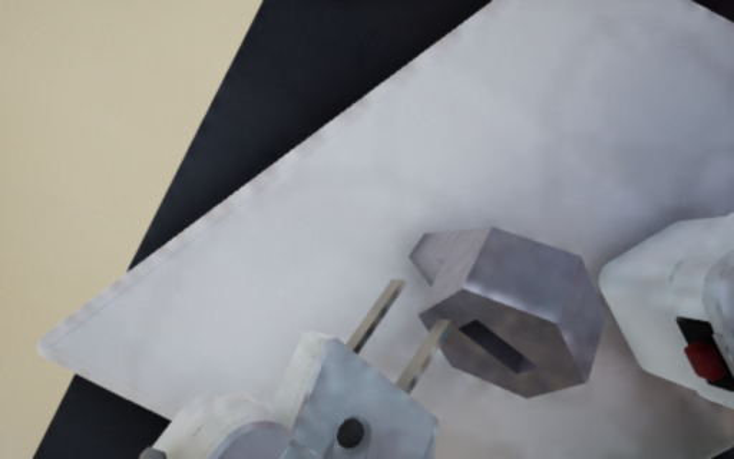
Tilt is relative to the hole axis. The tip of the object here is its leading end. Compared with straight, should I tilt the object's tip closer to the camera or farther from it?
Farther from the camera.
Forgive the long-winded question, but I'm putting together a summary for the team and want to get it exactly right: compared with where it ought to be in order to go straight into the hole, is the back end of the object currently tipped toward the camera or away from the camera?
Away
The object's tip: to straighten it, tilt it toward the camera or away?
Away, by 16°.
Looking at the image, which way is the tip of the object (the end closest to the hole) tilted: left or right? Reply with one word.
right
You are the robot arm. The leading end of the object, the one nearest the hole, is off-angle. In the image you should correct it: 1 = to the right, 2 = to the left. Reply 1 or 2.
2
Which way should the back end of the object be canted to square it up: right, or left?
It should be canted right.
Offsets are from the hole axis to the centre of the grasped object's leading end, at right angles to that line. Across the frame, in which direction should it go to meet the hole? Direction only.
right
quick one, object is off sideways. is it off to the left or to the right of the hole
to the left
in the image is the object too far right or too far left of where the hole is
too far left
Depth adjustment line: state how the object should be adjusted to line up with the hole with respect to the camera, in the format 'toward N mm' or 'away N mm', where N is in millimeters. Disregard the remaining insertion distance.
away 6 mm
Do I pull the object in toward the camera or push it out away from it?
Push it out away from the camera, 6 mm.
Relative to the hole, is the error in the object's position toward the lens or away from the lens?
Toward the lens
